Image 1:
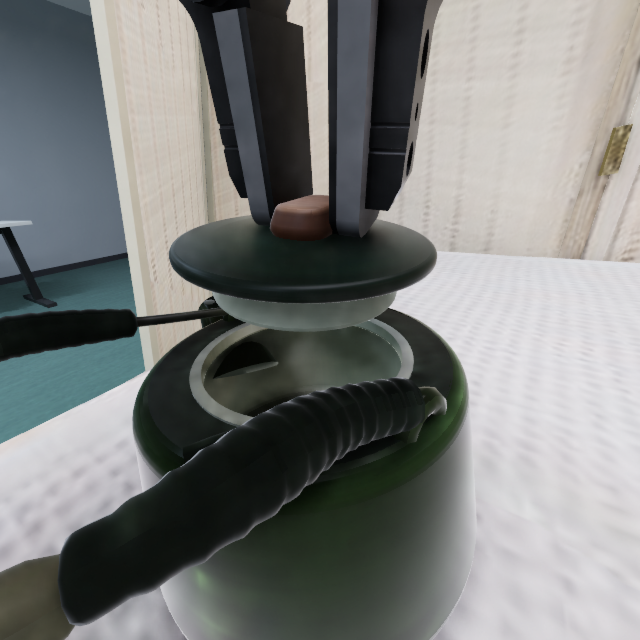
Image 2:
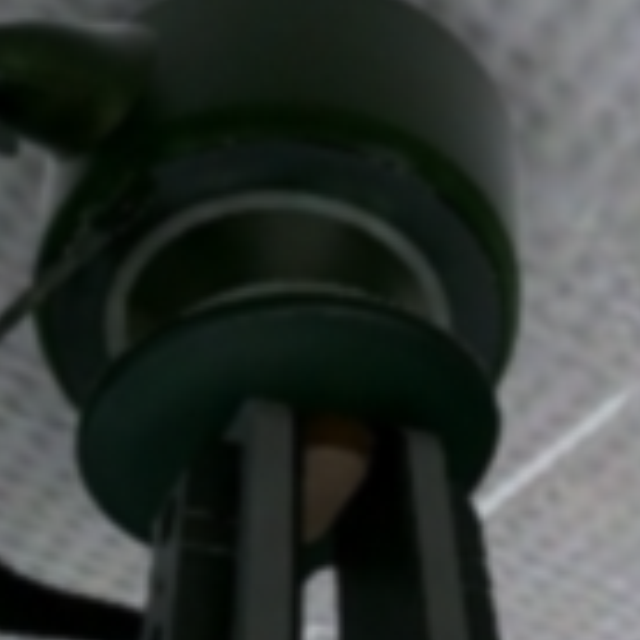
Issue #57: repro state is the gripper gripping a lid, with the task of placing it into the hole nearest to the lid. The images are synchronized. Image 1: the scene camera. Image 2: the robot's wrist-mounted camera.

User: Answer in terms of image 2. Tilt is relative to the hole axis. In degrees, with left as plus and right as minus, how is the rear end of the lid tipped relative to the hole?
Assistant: -5°
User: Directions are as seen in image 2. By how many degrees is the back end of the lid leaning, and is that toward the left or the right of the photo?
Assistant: 5°, toward the right.
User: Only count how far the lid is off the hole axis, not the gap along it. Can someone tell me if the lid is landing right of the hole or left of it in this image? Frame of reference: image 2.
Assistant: It's landing right of it.
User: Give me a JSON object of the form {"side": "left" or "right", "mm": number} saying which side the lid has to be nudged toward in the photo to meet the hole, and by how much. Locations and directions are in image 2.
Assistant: {"side": "left", "mm": 2.0}
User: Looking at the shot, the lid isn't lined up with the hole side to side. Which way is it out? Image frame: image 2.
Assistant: Right
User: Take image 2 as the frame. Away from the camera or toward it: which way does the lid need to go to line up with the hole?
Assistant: away
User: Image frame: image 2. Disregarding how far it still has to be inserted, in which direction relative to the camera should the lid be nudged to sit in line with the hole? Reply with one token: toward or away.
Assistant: away
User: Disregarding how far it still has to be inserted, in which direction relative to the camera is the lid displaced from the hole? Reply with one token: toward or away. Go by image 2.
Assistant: toward
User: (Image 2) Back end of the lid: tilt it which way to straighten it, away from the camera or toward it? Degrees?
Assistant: Toward the camera, 6°
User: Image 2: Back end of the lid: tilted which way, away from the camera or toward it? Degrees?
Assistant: Away from the camera, 6°
